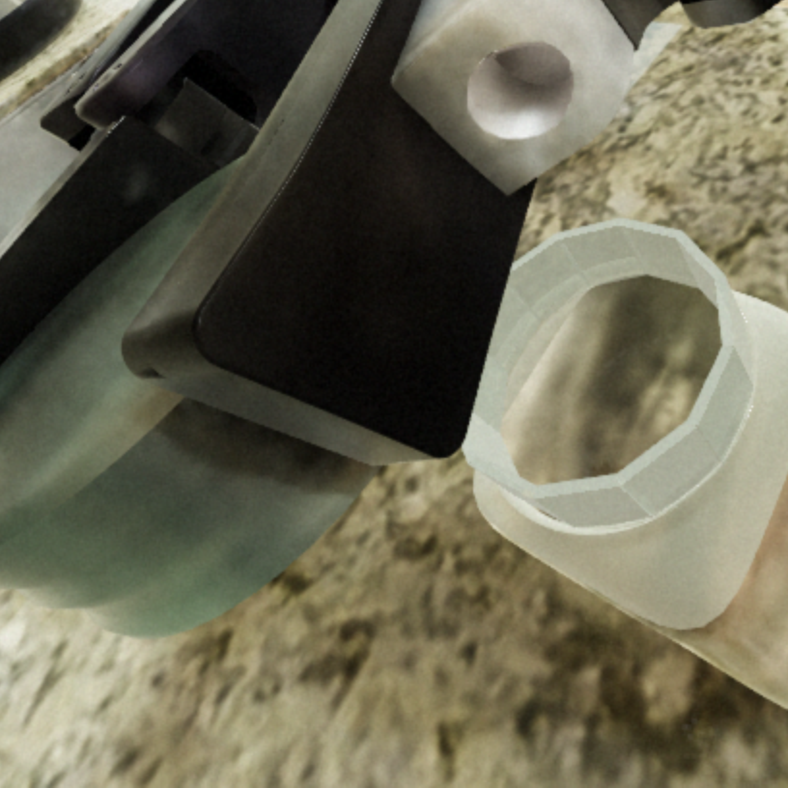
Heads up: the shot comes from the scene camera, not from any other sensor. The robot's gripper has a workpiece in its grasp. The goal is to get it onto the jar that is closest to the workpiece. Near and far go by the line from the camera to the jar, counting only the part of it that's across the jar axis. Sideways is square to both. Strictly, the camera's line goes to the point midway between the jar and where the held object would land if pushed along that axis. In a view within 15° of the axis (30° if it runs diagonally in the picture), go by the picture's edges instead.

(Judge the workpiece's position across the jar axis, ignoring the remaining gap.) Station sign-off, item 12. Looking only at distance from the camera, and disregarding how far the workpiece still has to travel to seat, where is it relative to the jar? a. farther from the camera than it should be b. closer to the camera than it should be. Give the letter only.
a

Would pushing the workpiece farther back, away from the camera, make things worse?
Yes

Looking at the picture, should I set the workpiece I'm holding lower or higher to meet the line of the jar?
higher

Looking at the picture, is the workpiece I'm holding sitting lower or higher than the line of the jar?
lower

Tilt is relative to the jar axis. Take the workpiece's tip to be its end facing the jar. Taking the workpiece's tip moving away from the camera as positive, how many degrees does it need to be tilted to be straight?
12°

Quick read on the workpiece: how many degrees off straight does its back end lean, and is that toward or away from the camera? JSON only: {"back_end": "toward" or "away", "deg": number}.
{"back_end": "away", "deg": 12}
